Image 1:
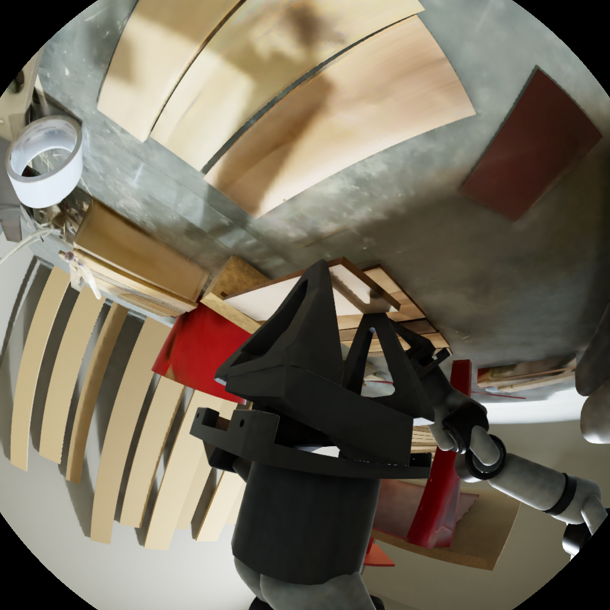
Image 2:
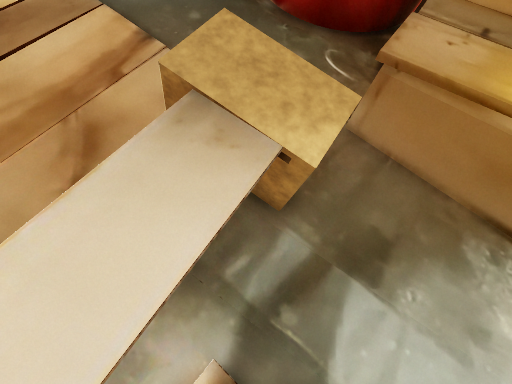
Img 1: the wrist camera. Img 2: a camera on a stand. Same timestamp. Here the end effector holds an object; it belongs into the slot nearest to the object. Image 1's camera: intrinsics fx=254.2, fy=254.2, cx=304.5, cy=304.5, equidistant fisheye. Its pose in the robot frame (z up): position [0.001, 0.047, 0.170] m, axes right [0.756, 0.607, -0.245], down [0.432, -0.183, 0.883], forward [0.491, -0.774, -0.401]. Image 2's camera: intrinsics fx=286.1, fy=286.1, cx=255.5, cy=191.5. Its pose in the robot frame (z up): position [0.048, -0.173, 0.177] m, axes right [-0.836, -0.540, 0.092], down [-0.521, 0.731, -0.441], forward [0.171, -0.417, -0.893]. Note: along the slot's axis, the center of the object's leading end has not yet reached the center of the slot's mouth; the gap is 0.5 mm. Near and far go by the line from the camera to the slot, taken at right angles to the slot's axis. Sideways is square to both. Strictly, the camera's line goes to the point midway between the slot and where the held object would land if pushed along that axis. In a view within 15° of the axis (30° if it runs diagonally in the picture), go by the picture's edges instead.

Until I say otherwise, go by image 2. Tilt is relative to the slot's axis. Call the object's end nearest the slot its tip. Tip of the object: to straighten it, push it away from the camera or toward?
Toward
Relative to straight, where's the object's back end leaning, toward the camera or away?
It's leaning toward the camera.
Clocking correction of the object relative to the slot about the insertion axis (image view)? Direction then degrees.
CW 2 deg
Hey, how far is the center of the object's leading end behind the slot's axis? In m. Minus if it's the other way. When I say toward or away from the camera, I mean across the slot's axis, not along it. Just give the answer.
-0.003
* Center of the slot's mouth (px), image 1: (238, 304)
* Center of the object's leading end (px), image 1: (240, 309)
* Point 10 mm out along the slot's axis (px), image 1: (241, 302)
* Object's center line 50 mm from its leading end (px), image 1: (254, 306)
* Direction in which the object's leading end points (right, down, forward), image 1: [-0.54, 0.07, 0.84]
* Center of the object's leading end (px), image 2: (236, 120)
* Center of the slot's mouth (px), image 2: (245, 131)
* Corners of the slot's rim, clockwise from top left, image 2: (202, 97), (291, 158), (288, 163), (202, 105)
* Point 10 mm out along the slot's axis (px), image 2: (234, 144)
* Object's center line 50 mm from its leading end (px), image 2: (169, 189)
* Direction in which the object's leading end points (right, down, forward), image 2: [0.49, -0.68, 0.54]
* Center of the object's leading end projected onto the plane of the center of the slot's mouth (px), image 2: (237, 119)
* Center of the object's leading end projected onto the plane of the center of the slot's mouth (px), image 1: (240, 309)
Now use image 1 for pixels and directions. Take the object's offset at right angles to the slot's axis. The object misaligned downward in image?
Yes
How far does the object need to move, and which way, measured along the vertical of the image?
7 mm toward the top
